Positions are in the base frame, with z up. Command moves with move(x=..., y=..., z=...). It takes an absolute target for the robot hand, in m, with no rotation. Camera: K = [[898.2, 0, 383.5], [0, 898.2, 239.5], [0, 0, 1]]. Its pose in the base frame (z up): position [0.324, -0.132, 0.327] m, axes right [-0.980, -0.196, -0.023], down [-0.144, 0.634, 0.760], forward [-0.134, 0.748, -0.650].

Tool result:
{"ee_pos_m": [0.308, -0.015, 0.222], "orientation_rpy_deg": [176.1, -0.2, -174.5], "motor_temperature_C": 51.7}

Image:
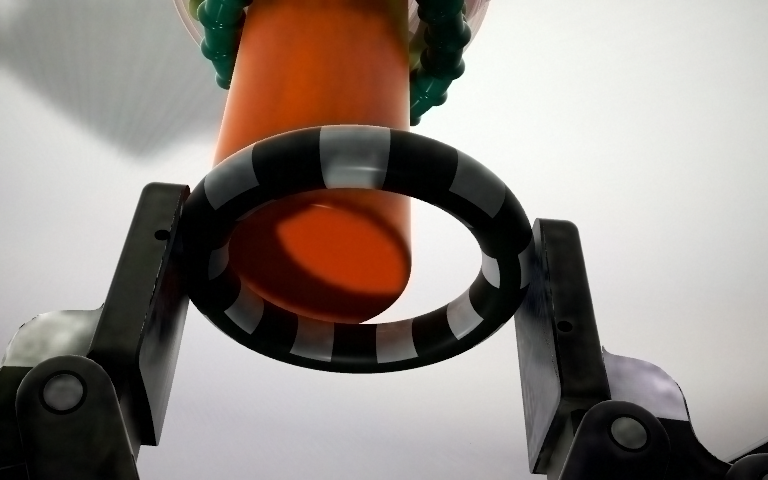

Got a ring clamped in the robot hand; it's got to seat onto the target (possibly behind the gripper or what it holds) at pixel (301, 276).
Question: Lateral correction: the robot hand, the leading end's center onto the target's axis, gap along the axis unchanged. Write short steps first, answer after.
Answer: Now at [0.308, -0.015, 0.222]
Move by [0.008, 0.015, 0.000]
x: 0.308 + 0.008 = 0.316
y: -0.015 + 0.015 = 0.000
z: 0.222 + 0.000 = 0.222
Final answer: move(x=0.316, y=0.000, z=0.222)
